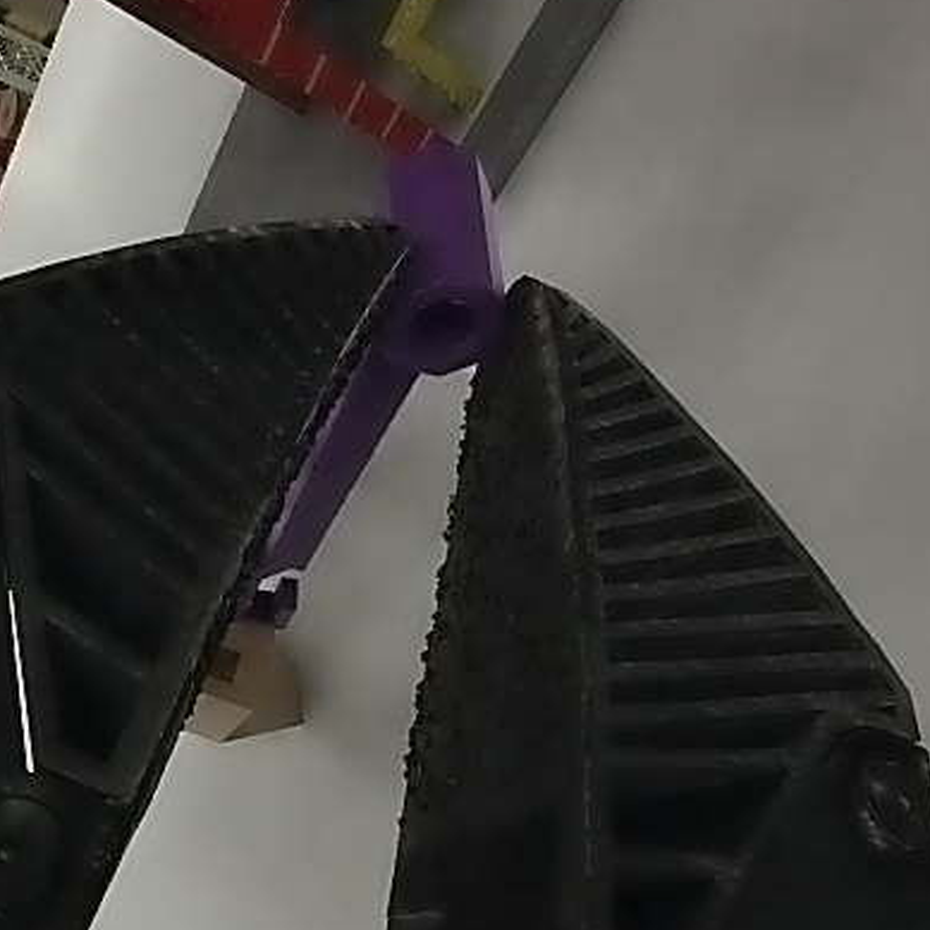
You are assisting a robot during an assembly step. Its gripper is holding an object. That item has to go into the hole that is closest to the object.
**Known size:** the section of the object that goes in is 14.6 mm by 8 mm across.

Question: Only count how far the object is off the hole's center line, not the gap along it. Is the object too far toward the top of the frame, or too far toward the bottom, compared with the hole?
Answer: Too far toward the top
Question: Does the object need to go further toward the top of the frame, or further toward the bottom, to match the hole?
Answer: Further toward the bottom
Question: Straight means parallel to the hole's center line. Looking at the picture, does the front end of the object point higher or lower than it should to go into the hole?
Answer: lower
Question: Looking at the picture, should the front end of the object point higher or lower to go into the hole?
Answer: higher
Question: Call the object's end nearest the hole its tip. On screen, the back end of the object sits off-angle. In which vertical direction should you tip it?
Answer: Down
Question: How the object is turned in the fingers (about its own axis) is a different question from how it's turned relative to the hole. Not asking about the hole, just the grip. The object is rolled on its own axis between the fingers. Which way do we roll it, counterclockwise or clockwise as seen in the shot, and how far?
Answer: Clockwise, 13°
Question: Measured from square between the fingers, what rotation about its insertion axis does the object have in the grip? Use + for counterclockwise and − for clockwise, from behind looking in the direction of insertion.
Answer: 13°
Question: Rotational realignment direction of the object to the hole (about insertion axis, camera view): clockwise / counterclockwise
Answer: clockwise
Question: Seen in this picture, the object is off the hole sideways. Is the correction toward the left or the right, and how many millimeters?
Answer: Toward the left, 5.4 mm
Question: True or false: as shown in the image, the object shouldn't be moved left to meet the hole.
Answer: False
